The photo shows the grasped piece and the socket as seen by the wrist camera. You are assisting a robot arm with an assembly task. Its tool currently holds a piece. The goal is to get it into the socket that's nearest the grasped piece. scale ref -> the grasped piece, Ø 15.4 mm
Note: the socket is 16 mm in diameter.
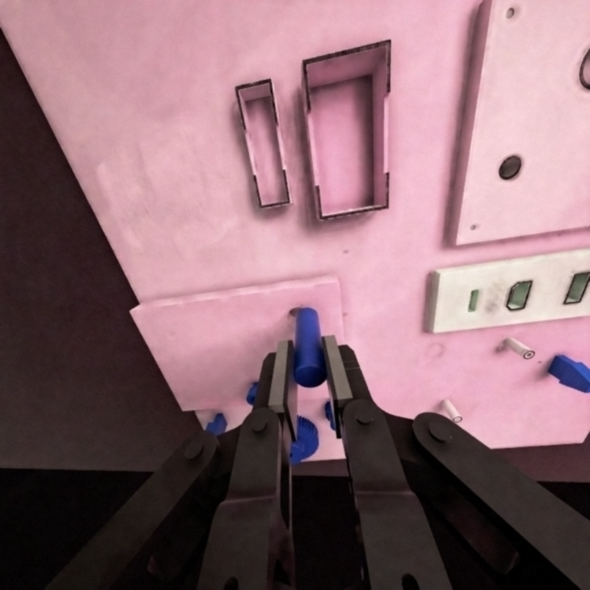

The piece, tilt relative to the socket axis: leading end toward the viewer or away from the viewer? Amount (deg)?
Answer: toward, 5°
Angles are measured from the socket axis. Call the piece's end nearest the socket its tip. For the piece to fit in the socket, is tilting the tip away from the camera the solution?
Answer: Yes
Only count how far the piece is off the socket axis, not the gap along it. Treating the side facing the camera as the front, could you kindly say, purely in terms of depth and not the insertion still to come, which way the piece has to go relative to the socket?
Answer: Toward the back
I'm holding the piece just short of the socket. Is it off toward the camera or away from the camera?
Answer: It's off toward the camera.
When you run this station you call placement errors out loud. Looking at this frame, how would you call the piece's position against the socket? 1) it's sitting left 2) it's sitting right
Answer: 2
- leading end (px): (306, 316)
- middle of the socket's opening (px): (298, 317)
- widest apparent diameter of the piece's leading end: 23 px
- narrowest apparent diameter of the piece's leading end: 19 px
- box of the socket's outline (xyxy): [287, 307, 310, 327]
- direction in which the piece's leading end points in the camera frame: [0.02, -0.47, 0.88]
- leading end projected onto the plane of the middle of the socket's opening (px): (306, 311)
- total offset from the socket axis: 7.6 mm
